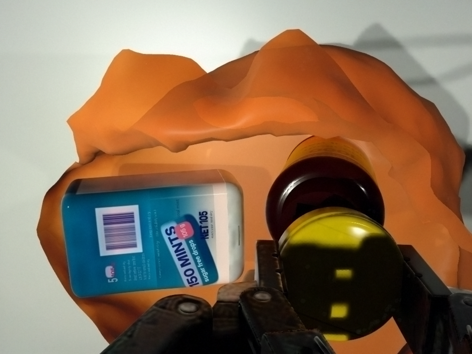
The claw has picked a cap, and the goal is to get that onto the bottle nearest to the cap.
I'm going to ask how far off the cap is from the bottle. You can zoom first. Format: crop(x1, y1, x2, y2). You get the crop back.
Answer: crop(240, 154, 440, 354)
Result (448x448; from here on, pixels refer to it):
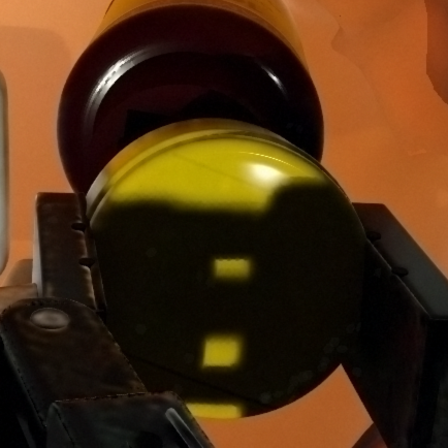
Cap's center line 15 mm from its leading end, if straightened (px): (206, 292)
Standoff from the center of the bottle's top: 22.1 mm

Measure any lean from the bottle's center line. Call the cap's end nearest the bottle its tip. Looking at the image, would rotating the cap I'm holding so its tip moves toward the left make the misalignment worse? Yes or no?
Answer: Yes
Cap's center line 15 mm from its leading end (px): (227, 284)

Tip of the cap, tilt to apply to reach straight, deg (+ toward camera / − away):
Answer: 5°

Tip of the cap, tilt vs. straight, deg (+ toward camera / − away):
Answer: -5°
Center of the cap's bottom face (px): (208, 249)
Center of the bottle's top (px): (181, 178)

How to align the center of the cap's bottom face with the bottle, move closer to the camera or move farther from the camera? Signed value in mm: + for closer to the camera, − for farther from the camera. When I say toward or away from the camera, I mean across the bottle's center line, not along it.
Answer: 2.9
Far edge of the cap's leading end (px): (198, 377)
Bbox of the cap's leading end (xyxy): [74, 118, 343, 377]
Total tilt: 12°
